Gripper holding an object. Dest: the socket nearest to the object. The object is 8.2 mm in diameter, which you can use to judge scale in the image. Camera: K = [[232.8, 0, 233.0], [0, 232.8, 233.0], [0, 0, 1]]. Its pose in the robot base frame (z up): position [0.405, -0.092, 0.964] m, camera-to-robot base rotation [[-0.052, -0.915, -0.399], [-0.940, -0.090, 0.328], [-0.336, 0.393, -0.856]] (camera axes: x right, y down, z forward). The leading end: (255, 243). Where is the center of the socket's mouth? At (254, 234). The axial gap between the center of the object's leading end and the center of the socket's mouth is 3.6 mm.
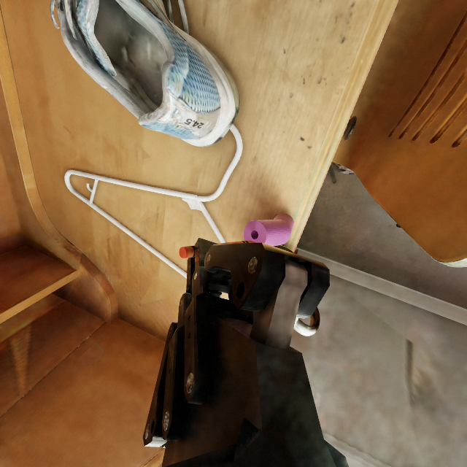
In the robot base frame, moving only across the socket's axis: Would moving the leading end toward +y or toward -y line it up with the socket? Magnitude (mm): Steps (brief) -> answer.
Move toward the bottom of the picture ≈ -9.0 mm, along [-0.90, -0.22, 0.38]
Move away from the viewer ≈ 2.6 mm, along [-0.34, 0.90, -0.28]
y: -9.0 × -0.22 + 2.6 × 0.9 = 4.3 mm
So: +y, 4.3 mm
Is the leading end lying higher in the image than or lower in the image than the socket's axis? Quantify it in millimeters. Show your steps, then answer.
Leading end at (255, 243), socket at (254, 234)
Gap along the axis ≈ 3.6 mm
Pushed straight in, it lands at (257, 243)
Its miss has a component of 9.0 px toward the bottom of the picture
Scale that way ≈ 1.0 px/mm
Offset = 9.0 / 1.0 = 9.0 mm
So: Lower, 9.0 mm
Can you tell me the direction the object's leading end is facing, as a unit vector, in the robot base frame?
[-0.31, -0.35, -0.89]
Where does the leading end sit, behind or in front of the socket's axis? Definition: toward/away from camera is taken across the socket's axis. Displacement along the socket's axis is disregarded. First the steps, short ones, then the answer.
Leading end at (255, 243), socket at (254, 234)
Gap along the axis ≈ 3.6 mm
Pushed straight in, it lands at (257, 243)
Its miss has a component of 2.1 px toward the viewer
Scale that way ≈ 0.8 px/mm
Offset = 2.1 / 0.8 = 2.6 mm
So: In front
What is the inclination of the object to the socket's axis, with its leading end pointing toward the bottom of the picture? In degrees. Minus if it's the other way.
1
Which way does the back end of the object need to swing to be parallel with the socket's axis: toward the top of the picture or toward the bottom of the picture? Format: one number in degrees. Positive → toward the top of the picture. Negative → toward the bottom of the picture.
-1
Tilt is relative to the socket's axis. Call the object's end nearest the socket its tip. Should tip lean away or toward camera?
toward
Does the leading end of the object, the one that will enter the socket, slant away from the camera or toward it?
away
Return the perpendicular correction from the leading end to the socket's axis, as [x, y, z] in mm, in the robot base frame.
[7.2, 4.3, -4.1]
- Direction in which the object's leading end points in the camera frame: [0.64, -0.03, 0.77]
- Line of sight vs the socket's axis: 37°
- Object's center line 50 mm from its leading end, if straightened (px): (219, 249)
